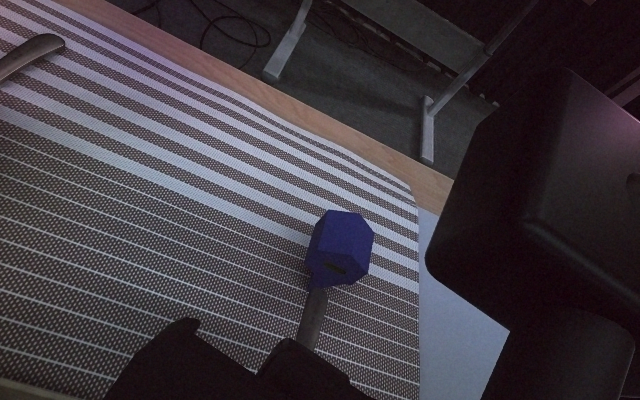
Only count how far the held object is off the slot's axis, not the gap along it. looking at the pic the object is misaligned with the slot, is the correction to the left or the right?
to the right

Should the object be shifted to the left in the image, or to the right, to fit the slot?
It should be shifted to the right.

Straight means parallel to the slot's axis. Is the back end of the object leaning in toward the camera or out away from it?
toward
